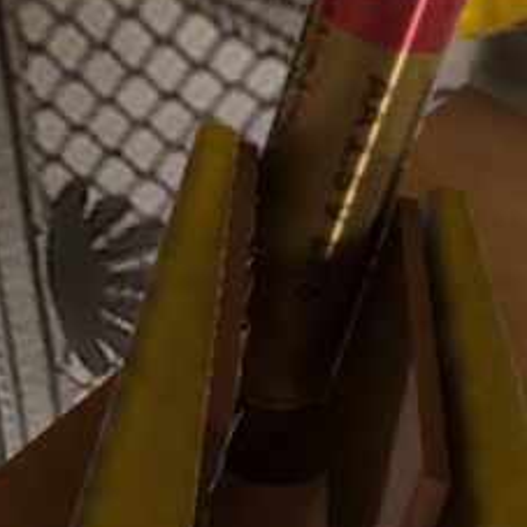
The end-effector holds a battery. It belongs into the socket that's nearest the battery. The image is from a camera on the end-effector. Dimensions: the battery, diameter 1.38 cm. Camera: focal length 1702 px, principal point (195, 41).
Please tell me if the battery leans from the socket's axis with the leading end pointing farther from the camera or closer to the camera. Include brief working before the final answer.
If it were straight, the battery would be seen about 48° from end-on
It's seen about 57° from end-on
Its tail end leans 57 - 48 = 9° farther from the camera, so its leading end points closer to the camera
Final answer: Closer

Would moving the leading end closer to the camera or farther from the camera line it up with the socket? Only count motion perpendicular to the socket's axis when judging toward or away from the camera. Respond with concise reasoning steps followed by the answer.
Leading end at (262, 370), socket at (260, 423)
Gap along the axis ≈ 4.4 mm
Pushed straight in, it lands at (251, 399)
Its miss has a component of 18.7 px farther from the camera
Scale that way ≈ 6.73 px/mm
Offset = 18.7 / 6.73 = 2.8 mm
Final answer: Closer
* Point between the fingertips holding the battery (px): (296, 273)
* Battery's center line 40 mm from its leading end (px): (379, 27)
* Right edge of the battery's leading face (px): (325, 393)
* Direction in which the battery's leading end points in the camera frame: [-0.26, 0.88, 0.40]
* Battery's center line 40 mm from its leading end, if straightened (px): (372, 55)
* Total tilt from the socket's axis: 9°
